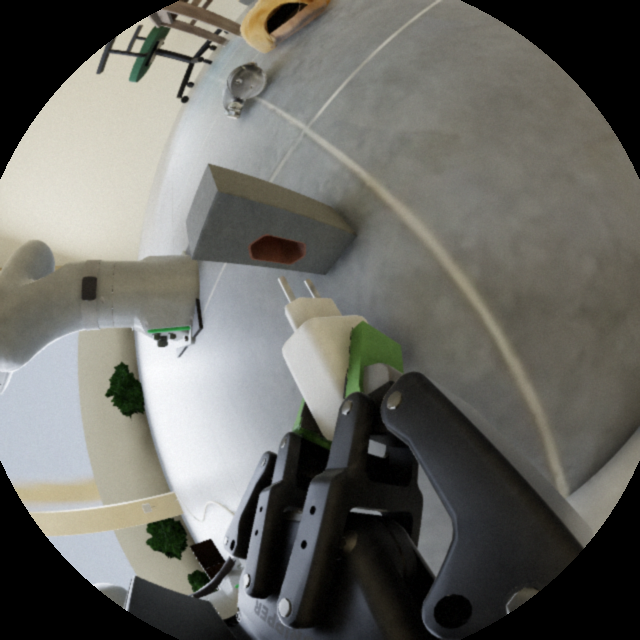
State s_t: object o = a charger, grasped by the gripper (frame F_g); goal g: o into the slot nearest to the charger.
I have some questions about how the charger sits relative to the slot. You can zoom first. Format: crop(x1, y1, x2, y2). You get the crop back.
crop(190, 220, 400, 430)
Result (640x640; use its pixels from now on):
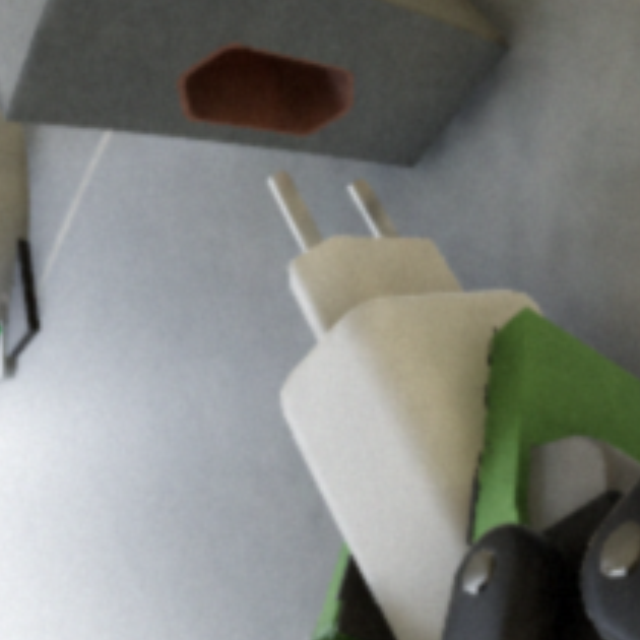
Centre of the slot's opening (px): x=271, y=93
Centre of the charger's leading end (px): x=320, y=182
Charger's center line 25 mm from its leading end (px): x=384, y=297
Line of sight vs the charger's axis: 57°
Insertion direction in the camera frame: [-0.46, -0.79, 0.41]
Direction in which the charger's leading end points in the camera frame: [-0.46, -0.81, 0.37]
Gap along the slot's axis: 11.5 mm
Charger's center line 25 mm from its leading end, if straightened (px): x=384, y=294
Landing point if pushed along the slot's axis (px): x=294, y=138

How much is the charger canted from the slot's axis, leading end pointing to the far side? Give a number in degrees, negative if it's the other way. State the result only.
-3

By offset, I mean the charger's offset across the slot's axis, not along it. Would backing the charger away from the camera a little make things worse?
Yes

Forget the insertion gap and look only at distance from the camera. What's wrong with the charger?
Too far from the camera.

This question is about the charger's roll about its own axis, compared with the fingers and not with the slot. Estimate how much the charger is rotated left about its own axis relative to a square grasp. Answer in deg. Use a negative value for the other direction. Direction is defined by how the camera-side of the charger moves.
0
